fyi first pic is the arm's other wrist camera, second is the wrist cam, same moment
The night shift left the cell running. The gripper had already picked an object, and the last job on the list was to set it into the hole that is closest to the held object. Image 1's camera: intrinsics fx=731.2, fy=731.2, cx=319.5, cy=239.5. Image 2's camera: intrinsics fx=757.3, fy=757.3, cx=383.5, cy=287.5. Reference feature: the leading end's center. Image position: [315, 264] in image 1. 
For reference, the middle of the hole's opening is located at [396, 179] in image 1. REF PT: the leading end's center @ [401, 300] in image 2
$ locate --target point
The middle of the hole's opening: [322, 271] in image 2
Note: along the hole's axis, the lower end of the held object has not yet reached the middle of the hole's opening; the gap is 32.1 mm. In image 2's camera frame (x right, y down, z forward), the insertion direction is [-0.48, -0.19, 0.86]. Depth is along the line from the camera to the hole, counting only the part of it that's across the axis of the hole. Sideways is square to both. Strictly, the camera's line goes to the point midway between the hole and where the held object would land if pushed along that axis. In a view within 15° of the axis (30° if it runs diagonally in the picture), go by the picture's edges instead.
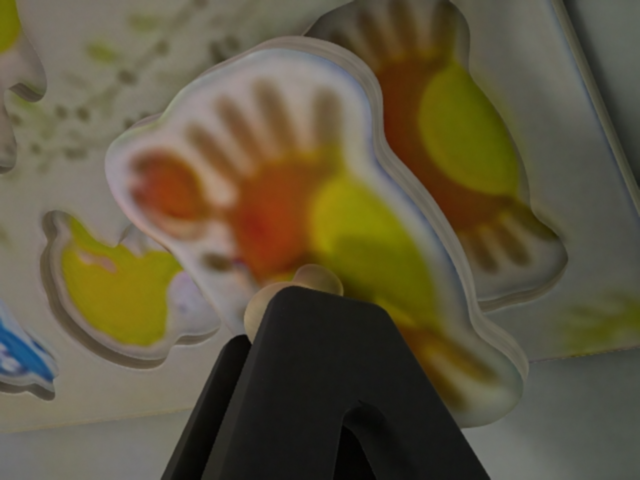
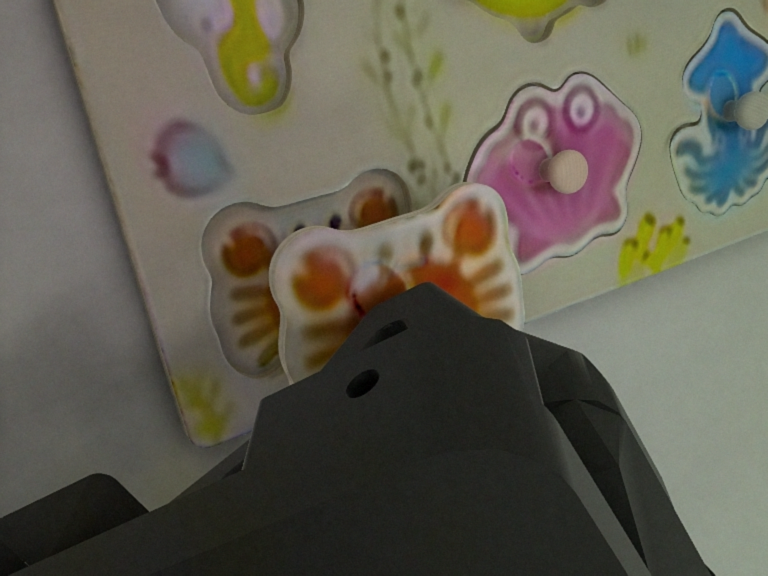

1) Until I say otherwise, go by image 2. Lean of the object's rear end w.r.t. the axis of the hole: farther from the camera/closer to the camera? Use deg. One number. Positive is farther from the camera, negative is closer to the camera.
-1
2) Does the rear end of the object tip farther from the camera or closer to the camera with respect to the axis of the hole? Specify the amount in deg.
closer, 1 deg
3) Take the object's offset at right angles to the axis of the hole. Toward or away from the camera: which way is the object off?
Away from the camera
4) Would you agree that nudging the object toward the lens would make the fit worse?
No
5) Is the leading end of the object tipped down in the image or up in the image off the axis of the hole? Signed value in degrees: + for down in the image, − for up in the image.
-1
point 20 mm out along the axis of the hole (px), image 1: [352, 243]
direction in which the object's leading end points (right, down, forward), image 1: [0.39, -0.57, 0.73]
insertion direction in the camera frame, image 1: [0.41, -0.54, 0.73]
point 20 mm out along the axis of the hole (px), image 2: [358, 286]
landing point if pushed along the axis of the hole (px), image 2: [338, 273]
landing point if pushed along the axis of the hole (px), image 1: [395, 155]
